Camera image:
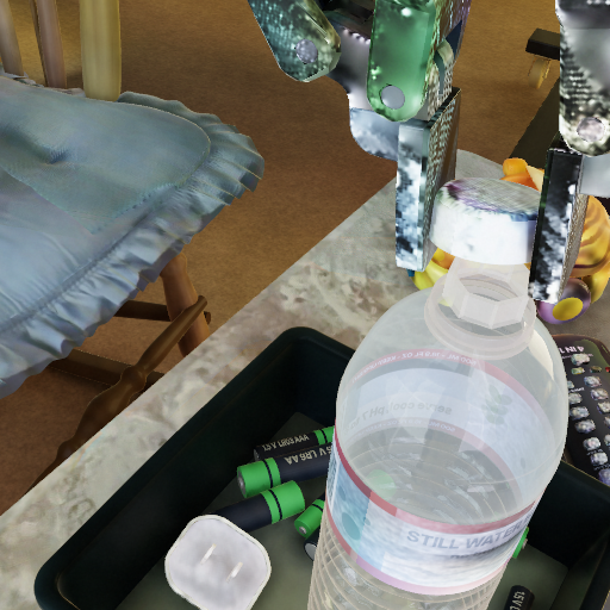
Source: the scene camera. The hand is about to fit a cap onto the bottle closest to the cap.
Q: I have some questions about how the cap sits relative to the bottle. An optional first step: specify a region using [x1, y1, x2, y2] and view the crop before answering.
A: [340, 130, 570, 360]
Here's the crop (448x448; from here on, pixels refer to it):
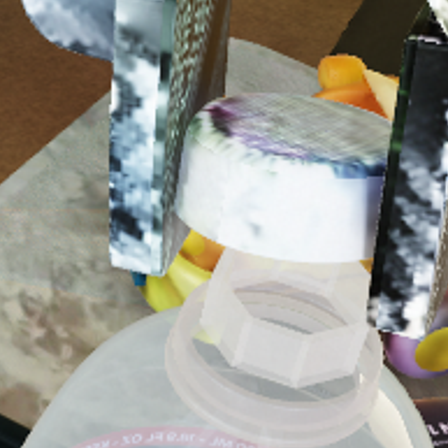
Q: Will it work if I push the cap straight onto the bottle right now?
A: No. Swing the cap's rear end 6 degrees right and 15 degrees towards the camera, pivoting on its bottom. Move the cap 0.0034 m right and 0.0060 m away from the camera. Then slide it straight on.
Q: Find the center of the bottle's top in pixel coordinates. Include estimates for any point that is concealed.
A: (296, 283)
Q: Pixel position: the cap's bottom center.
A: (286, 215)
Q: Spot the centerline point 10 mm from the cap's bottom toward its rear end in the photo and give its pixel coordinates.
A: (301, 134)
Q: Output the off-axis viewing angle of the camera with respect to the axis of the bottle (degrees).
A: 51 degrees
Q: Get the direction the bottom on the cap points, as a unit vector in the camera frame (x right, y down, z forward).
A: [-0.06, 0.88, 0.46]
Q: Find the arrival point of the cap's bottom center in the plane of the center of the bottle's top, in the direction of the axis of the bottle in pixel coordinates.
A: (260, 305)
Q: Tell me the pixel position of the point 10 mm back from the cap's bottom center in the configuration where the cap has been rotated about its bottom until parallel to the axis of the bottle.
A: (306, 146)
